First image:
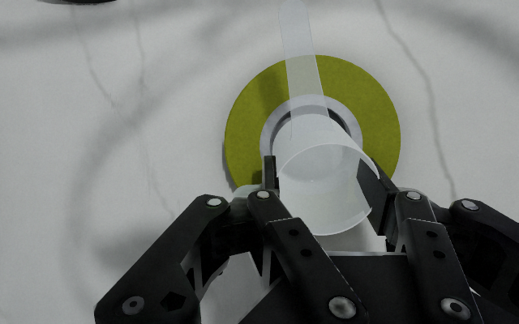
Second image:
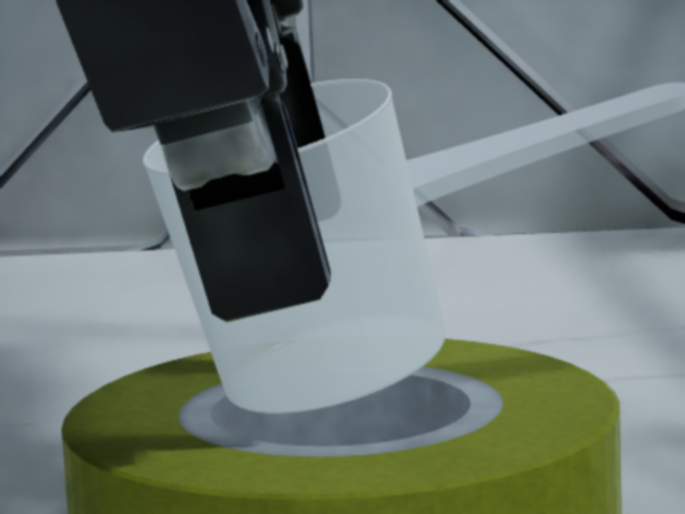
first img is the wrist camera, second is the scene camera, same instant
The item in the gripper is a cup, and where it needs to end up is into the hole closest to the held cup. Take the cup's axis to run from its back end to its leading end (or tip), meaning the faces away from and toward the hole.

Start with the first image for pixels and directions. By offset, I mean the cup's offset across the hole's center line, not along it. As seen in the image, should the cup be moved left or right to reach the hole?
Right
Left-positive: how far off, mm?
1 mm
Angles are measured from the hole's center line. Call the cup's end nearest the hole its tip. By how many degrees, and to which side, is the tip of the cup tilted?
5° to the left
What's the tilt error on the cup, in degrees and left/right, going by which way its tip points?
5° left
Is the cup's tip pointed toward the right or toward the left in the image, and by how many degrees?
Toward the left, 5°
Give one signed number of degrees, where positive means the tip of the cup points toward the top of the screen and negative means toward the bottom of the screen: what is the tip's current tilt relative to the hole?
13
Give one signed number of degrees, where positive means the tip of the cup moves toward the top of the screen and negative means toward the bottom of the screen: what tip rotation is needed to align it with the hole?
-13
